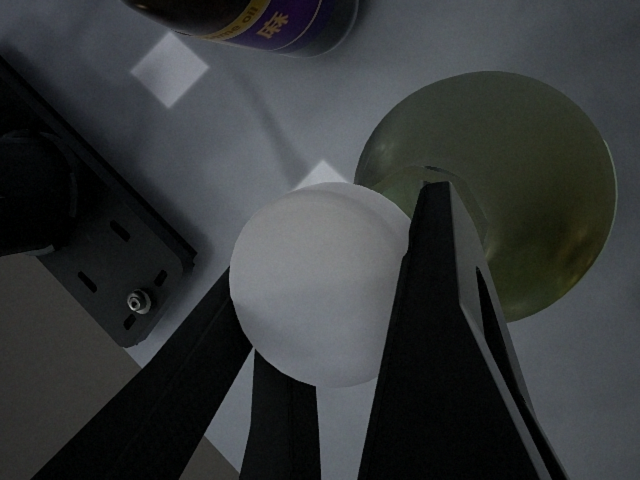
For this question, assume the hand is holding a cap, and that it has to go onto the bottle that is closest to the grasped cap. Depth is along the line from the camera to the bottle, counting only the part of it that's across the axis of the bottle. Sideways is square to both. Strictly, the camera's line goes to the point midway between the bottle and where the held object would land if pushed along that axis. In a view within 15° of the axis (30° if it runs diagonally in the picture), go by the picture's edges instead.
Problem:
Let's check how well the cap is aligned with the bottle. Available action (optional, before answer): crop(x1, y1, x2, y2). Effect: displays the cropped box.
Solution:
crop(220, 90, 550, 420)
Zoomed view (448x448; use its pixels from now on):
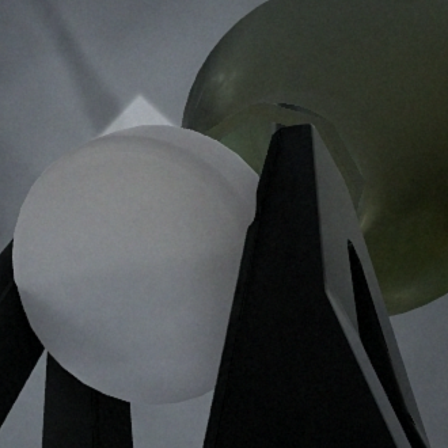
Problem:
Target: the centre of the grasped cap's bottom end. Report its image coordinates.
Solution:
[166, 250]
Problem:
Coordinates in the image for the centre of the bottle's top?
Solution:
[261, 197]
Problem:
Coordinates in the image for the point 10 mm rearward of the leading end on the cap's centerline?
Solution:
[135, 273]
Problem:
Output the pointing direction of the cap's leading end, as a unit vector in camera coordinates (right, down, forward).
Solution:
[0.38, -0.21, 0.90]
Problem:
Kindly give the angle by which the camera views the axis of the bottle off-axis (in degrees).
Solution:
17°
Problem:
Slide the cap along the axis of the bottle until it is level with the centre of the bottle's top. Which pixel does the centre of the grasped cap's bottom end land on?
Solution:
[216, 221]
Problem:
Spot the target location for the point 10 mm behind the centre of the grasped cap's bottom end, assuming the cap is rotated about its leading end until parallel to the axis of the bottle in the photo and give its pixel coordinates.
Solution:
[134, 268]
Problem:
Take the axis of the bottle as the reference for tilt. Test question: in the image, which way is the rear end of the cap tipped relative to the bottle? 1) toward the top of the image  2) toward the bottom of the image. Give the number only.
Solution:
2
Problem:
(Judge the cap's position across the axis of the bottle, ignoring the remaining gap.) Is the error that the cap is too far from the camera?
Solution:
Yes
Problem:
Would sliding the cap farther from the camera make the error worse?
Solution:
Yes
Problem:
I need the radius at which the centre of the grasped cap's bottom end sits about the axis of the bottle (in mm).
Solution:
7.6 mm
